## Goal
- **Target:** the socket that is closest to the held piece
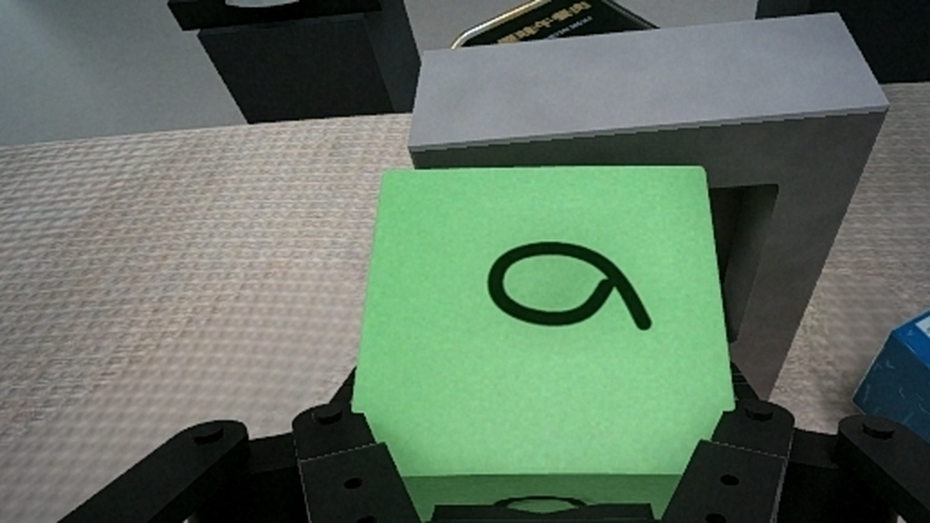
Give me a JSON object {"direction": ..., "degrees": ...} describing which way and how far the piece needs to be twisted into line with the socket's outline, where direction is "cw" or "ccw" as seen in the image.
{"direction": "ccw", "degrees": 5}
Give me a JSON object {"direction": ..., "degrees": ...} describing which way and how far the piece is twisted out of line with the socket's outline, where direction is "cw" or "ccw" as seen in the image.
{"direction": "cw", "degrees": 5}
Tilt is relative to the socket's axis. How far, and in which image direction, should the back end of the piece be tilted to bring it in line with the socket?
2° to the right
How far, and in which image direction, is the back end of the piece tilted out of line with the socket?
2° to the left
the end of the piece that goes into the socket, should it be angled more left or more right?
left
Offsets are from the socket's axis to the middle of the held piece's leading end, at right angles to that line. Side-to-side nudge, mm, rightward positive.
23 mm
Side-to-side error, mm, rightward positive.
-23 mm
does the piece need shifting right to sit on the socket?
yes
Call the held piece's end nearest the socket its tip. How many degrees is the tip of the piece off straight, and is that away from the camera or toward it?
10°, toward the camera
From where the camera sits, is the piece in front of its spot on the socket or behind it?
in front
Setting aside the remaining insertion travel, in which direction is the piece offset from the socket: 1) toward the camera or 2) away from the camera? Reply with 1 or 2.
1
